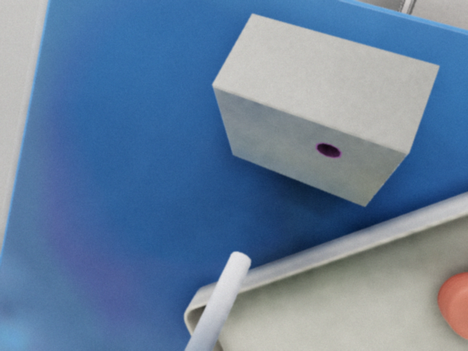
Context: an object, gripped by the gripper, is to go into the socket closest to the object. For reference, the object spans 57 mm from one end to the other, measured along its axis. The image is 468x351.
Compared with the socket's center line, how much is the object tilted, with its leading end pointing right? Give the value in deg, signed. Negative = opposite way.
-1

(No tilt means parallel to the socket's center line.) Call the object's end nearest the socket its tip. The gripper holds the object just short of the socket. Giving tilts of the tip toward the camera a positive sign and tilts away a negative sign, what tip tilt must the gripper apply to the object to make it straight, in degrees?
+13°

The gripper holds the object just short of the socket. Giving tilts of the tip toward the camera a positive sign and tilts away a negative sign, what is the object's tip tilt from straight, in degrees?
-13°

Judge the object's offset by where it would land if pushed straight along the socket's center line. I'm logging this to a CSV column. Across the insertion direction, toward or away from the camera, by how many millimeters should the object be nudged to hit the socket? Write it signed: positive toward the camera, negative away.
-6.4

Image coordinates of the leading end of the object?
[242, 255]

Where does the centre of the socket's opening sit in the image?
[328, 150]

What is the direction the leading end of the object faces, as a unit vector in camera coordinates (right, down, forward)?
[0.42, -0.77, 0.48]

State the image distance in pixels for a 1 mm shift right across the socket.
3.2

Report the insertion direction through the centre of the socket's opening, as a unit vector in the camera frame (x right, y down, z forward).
[0.43, -0.86, 0.27]

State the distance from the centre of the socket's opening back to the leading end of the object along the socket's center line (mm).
41.7

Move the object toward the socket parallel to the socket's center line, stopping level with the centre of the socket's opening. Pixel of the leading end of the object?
[300, 129]
